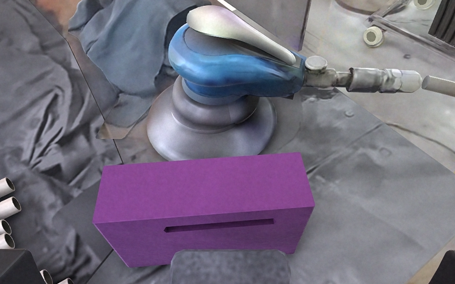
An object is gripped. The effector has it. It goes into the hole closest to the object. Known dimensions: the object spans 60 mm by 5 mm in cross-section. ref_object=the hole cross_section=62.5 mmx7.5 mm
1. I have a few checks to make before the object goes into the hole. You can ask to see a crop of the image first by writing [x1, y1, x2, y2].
[120, 84, 320, 284]
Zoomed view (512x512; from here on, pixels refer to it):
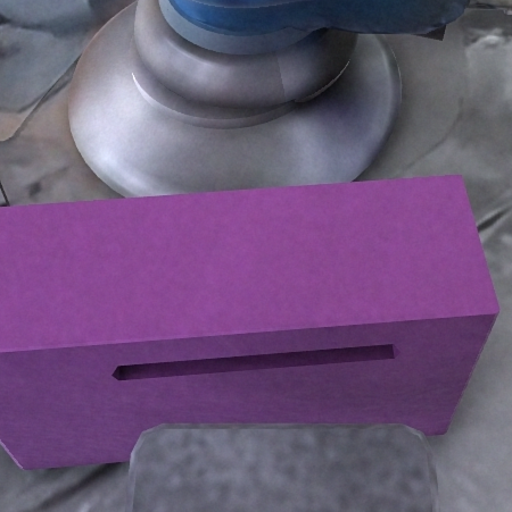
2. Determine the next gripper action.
Tilt the object's rear end 5° right and 3° closer to the camera, pivoting on its leading end. Move the object 4.2 mm left and 1.9 mm farther from the camera. Then push it straight in.
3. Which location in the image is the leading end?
(282, 423)
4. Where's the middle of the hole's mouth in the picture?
(257, 362)
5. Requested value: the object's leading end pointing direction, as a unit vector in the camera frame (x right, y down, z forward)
[0.00, -0.81, 0.58]
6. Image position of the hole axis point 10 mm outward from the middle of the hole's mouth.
(260, 407)
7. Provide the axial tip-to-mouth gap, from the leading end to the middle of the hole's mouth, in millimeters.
14.3 mm
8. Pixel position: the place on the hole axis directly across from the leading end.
(261, 428)
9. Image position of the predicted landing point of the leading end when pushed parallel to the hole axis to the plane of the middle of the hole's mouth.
(276, 356)
